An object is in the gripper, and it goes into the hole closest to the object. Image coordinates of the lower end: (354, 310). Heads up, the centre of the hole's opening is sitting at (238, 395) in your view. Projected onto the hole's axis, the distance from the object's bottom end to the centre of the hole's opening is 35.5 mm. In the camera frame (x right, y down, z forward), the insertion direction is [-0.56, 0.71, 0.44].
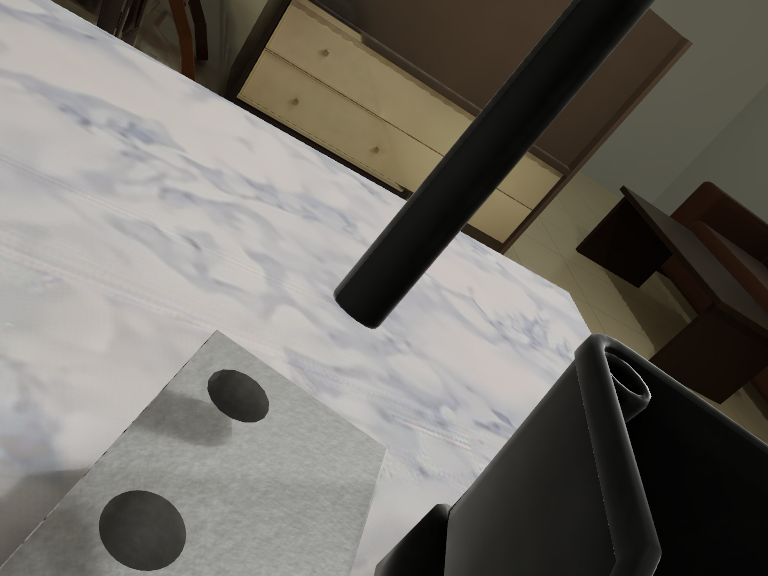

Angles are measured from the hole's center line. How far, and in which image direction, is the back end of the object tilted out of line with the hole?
2.4° to the right
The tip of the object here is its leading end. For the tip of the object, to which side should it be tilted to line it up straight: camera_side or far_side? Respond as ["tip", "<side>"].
["tip", "far_side"]
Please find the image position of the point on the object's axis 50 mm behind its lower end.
(512, 121)
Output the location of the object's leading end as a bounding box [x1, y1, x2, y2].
[331, 291, 376, 330]
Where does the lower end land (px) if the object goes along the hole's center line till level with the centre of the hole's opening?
(272, 416)
